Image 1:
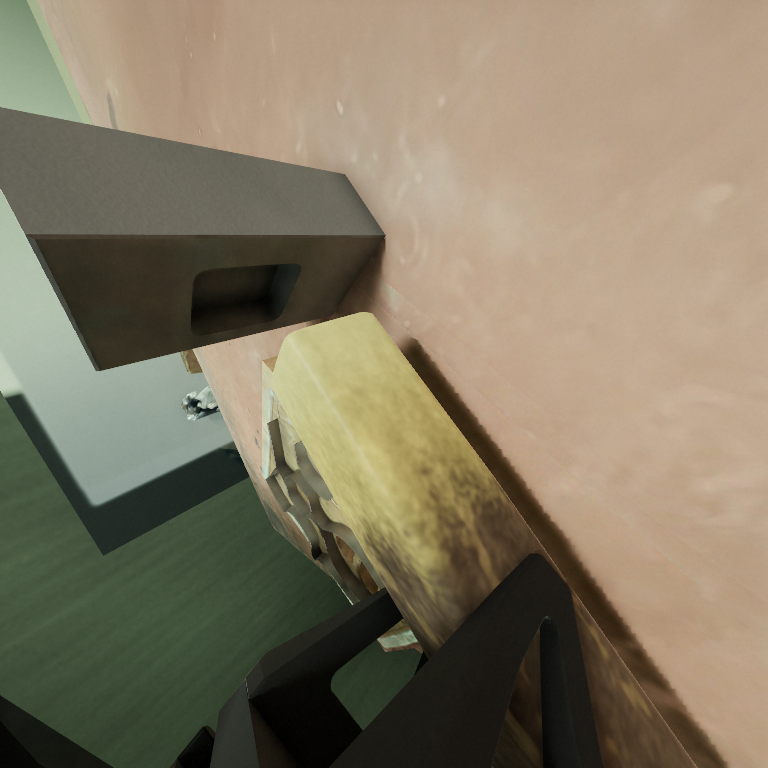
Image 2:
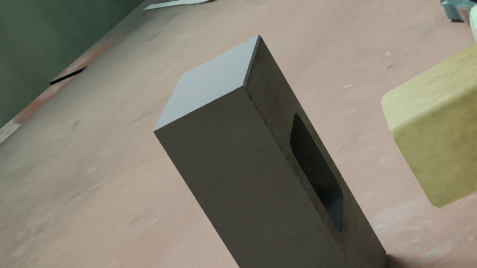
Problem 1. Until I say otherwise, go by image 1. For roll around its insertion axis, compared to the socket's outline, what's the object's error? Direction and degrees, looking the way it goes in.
Counterclockwise 4°

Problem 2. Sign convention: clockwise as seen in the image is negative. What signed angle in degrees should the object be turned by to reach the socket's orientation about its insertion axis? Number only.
-4

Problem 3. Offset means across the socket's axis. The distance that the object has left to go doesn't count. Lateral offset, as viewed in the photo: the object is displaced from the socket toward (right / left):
Right

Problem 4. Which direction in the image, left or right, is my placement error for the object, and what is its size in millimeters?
Right, 14.3 mm

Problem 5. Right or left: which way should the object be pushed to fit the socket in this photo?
It should be pushed to the left.

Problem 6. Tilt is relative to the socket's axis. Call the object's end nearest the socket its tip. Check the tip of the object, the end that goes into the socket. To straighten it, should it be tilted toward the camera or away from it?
Toward the camera

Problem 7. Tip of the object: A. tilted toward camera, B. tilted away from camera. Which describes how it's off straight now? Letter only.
B
